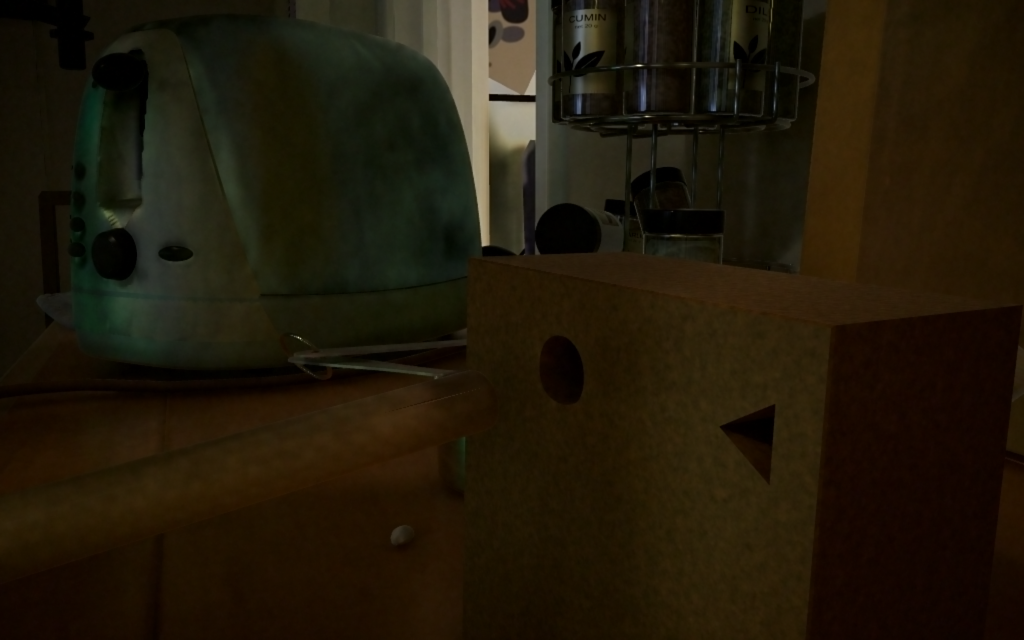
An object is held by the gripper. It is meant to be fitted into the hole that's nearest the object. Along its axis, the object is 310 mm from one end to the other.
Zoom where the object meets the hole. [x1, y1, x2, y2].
[370, 160, 750, 540]
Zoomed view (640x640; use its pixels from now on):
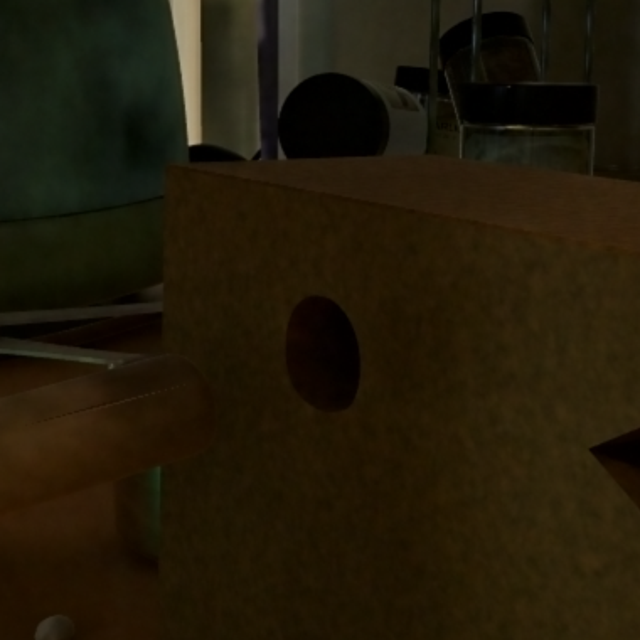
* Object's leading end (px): (201, 400)
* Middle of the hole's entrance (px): (321, 356)
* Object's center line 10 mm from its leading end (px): (113, 425)
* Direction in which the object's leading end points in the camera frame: [0.84, -0.20, 0.50]
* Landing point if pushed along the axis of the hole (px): (322, 384)
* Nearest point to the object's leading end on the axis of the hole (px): (199, 371)
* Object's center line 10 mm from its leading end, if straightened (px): (112, 412)

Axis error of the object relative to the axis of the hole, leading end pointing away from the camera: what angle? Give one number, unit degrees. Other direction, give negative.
-2

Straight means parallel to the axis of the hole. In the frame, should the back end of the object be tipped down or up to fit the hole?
up
